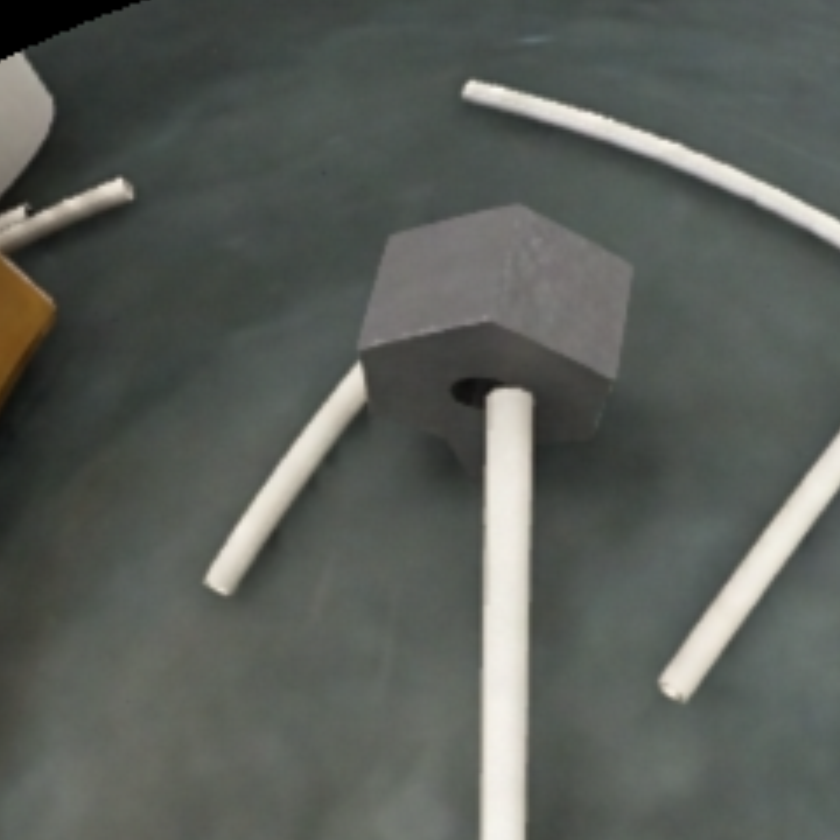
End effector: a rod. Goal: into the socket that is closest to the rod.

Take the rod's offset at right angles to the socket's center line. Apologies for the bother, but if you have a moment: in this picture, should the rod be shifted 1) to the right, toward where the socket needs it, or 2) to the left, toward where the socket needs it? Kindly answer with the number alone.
2
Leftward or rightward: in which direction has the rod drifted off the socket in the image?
Rightward
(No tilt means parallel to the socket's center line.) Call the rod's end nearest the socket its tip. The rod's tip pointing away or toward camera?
toward
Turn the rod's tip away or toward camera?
away
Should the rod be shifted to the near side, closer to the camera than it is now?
No
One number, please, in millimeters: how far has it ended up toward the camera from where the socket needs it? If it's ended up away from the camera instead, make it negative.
+3.4 mm
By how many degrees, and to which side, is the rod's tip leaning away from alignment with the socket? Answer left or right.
7.8 degrees, left
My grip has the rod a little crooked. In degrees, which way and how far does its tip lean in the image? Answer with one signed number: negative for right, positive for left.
7.8°
